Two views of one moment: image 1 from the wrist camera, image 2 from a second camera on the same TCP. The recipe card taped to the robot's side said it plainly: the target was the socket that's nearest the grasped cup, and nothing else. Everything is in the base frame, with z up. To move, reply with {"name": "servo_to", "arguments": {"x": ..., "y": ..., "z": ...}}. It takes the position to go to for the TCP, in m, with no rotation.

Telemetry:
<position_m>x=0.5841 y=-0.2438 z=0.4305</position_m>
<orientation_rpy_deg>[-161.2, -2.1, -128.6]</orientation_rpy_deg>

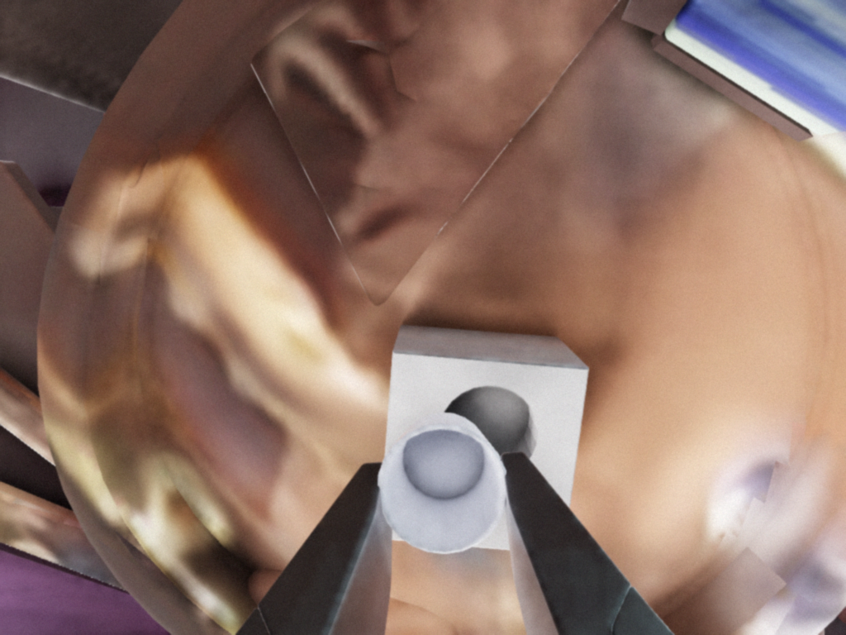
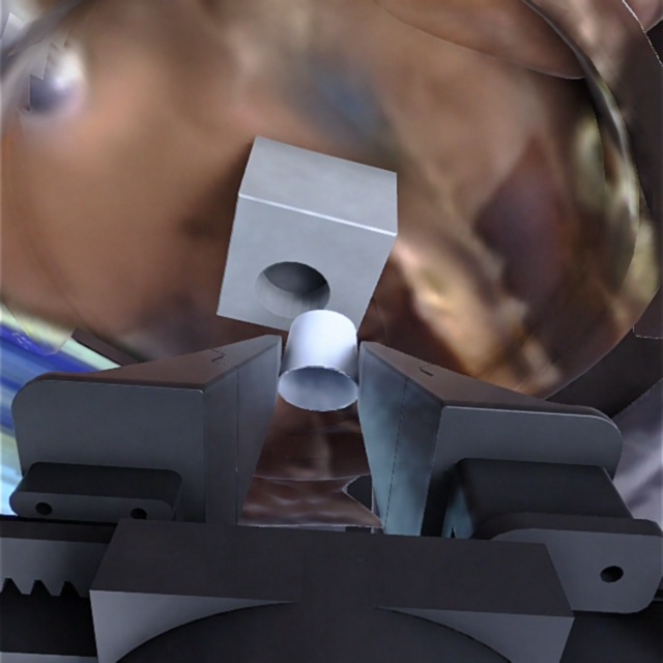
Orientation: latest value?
[-161.2, -2.1, -128.6]

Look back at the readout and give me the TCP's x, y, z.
x=0.5841 y=-0.2438 z=0.4305

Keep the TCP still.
{"name": "servo_to", "arguments": {"x": 0.5841, "y": -0.2438, "z": 0.4305}}
